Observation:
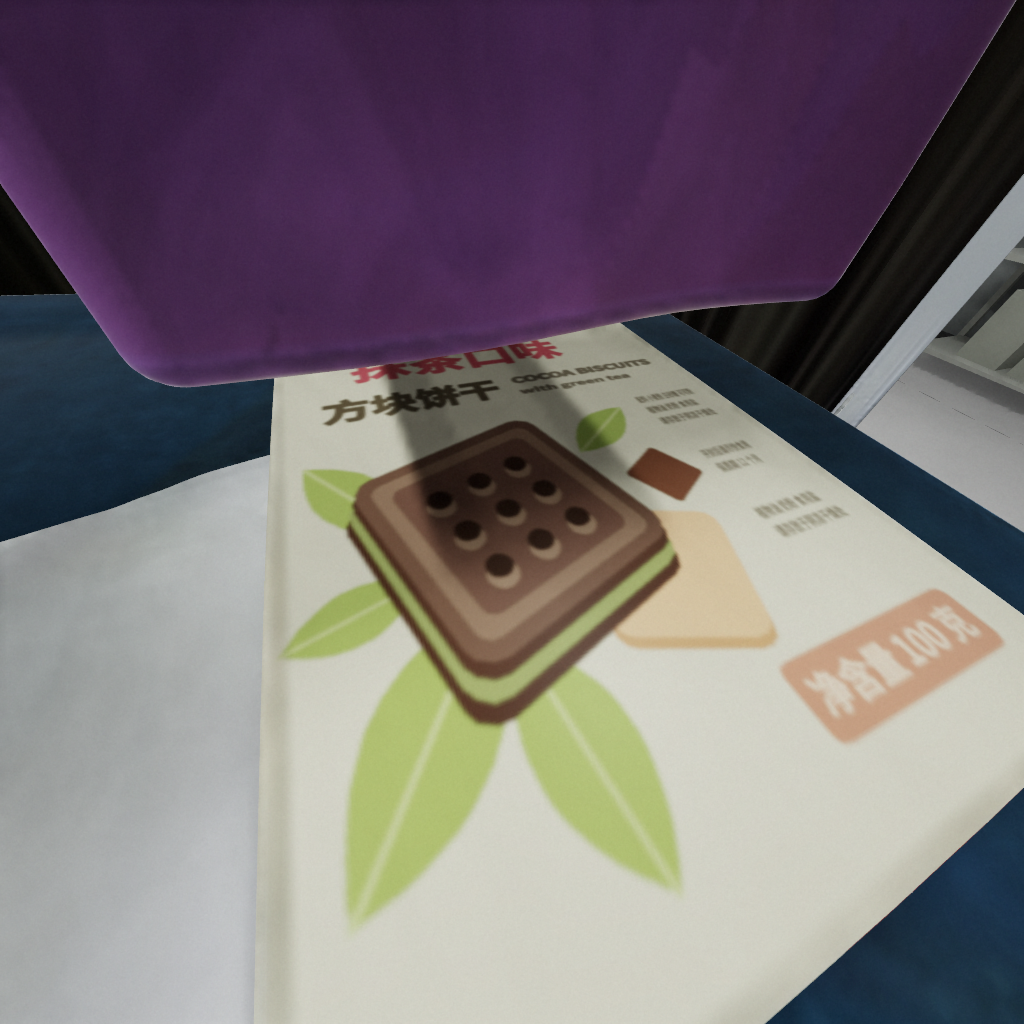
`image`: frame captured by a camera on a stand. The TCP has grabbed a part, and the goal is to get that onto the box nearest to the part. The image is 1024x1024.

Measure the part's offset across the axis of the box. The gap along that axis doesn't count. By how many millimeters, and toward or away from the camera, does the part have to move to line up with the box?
2.0 mm toward the camera.

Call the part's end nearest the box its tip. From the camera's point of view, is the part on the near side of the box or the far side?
The far side.

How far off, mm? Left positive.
13.3 mm

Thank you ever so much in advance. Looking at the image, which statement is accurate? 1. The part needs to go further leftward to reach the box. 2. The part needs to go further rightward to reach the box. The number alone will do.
2

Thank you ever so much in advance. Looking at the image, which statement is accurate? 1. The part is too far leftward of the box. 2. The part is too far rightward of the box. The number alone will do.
1

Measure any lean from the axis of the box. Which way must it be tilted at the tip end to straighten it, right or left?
left
